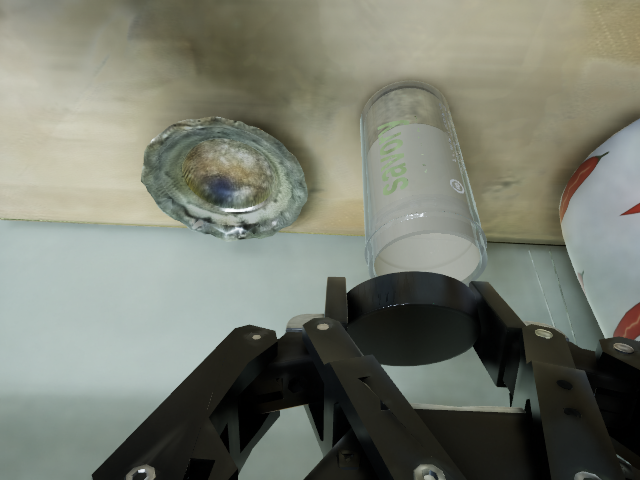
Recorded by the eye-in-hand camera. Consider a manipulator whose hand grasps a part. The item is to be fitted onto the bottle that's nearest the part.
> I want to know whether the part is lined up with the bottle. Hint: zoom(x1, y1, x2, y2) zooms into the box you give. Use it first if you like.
zoom(230, 110, 560, 440)
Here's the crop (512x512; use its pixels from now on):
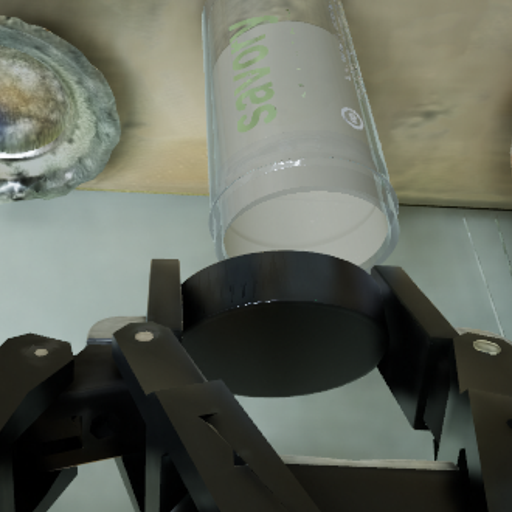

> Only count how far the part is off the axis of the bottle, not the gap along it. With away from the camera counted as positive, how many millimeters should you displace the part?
-3.6 mm

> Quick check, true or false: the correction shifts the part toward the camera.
True

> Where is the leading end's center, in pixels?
(272, 308)

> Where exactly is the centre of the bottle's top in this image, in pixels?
(305, 244)

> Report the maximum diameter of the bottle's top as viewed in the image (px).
188

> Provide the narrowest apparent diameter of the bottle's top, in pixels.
105

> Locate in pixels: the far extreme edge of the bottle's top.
(309, 291)

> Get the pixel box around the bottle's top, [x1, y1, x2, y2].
[213, 185, 400, 292]

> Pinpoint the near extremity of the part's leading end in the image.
(262, 250)

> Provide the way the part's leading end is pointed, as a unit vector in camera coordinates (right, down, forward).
[0.03, -0.78, 0.63]

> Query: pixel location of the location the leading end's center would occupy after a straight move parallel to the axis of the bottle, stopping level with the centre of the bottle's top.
(267, 256)

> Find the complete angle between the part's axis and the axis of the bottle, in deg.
1
